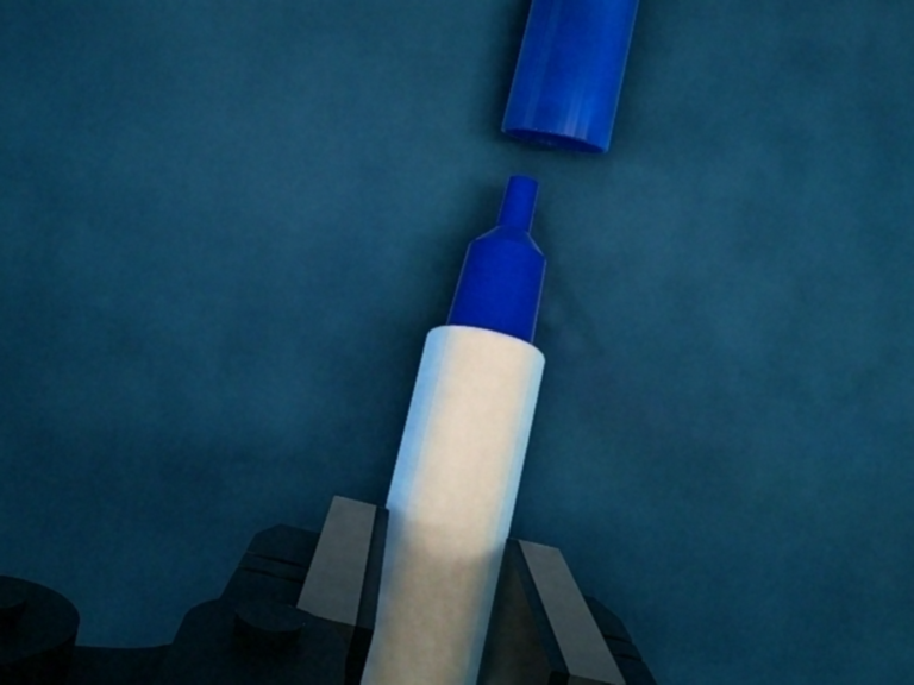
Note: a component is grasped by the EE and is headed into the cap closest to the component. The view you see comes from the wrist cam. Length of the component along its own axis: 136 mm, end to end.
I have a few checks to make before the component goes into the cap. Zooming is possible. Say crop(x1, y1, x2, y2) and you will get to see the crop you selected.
crop(320, 80, 730, 490)
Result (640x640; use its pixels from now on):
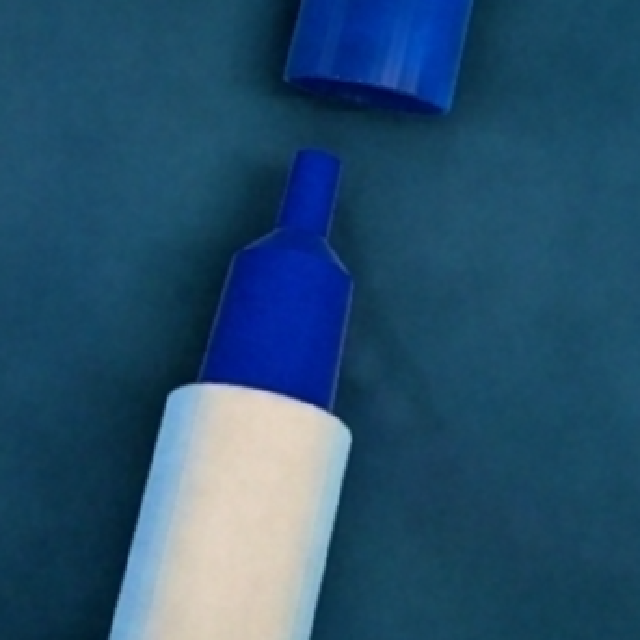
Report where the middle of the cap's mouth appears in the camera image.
(365, 95)
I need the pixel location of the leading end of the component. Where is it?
(318, 160)
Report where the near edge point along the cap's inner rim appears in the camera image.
(368, 86)
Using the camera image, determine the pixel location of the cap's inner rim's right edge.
(443, 112)
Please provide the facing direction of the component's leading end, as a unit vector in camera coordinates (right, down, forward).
[0.22, -0.95, 0.24]
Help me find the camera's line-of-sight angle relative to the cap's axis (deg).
83
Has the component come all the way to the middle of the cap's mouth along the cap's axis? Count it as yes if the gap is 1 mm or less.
No
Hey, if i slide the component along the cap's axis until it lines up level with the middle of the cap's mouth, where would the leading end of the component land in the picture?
(334, 85)
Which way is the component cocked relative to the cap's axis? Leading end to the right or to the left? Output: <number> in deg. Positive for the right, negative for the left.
0
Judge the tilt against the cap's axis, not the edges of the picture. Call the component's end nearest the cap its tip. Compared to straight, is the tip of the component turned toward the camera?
No
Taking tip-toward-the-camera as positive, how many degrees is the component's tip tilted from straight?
-20 degrees
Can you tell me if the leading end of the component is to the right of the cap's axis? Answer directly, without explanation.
No
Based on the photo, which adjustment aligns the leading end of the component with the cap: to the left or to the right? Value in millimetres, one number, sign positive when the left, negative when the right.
-3
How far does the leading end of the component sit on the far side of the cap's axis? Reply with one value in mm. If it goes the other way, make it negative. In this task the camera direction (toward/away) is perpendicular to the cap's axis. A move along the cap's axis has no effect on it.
-3
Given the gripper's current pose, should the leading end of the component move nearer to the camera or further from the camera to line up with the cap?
Further
